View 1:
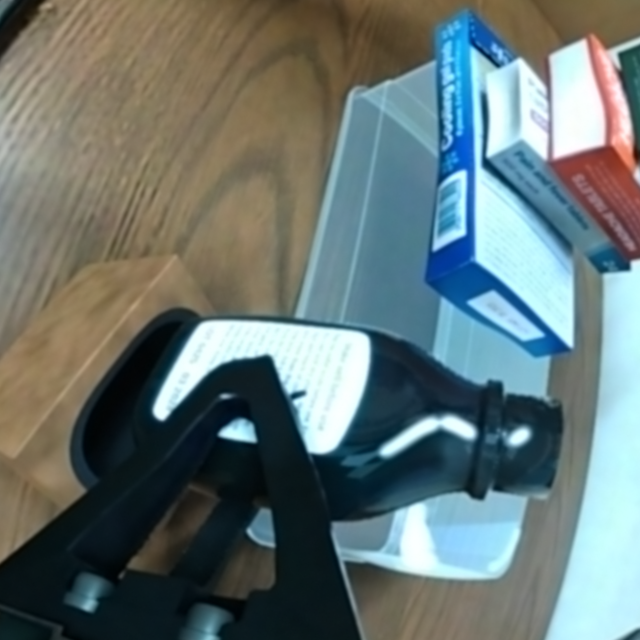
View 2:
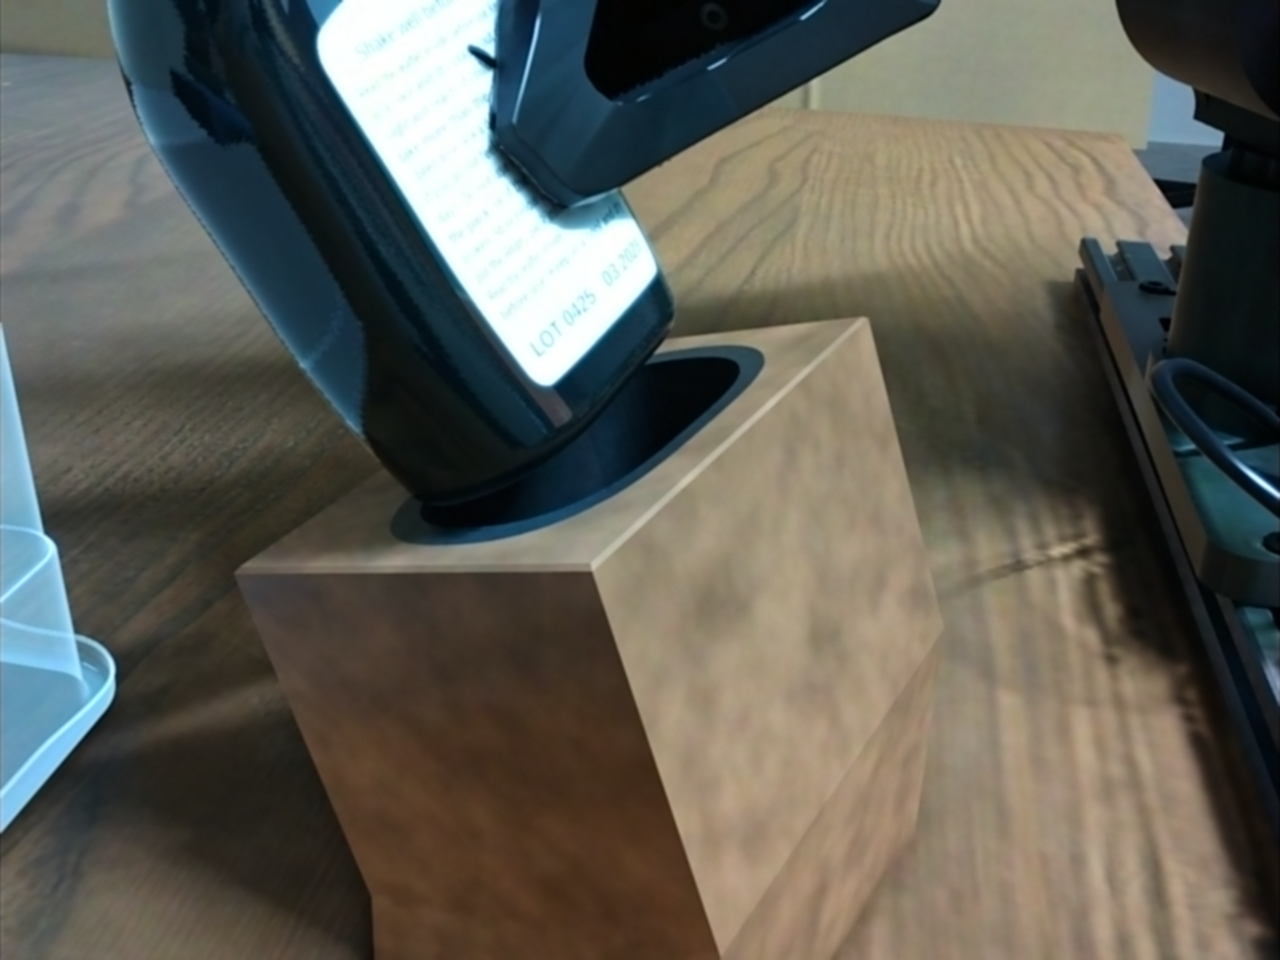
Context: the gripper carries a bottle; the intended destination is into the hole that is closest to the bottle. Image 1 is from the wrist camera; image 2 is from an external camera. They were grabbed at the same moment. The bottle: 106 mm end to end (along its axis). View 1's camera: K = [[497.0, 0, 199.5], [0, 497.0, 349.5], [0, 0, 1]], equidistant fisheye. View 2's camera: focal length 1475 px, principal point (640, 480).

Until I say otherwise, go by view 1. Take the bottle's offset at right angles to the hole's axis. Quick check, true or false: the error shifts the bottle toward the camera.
False
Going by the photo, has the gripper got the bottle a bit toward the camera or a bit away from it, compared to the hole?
A bit away from the camera, 1.7 mm.
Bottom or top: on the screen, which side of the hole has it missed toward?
top
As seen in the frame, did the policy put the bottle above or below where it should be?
Above
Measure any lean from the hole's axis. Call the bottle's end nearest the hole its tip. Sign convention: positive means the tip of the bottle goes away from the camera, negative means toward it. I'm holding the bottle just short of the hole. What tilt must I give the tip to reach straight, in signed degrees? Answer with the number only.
15
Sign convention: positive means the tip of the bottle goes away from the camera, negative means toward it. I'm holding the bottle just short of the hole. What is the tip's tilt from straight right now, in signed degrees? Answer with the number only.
-15
